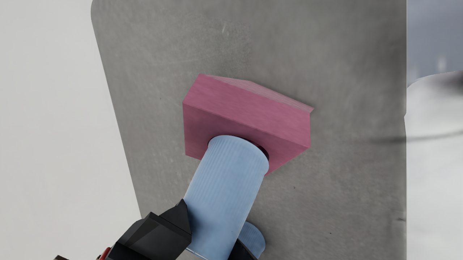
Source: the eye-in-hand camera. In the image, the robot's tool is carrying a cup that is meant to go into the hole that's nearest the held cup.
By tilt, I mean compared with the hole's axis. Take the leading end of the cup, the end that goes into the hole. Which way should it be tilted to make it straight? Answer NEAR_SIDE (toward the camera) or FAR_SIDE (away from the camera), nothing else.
NEAR_SIDE
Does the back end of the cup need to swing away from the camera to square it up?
Yes
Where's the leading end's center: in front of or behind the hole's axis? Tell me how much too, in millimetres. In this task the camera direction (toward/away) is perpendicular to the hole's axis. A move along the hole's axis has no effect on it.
Hard to tell from this view: somewhere between 12.0 mm in front and 1.0 mm behind. I'd look again from closer, or from another side.
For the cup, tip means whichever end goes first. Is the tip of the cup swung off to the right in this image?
Yes.
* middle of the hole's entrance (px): [237, 153]
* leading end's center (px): [237, 157]
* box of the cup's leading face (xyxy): [208, 134, 269, 176]
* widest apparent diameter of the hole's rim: 63 px
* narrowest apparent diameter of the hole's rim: 28 px
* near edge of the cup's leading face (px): [243, 138]
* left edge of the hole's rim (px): [207, 145]
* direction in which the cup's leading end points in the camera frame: [0.37, -0.67, 0.64]
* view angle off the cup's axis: 58 deg
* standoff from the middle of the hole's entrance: 9.3 mm
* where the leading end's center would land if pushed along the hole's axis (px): [238, 151]
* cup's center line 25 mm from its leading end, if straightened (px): [232, 175]
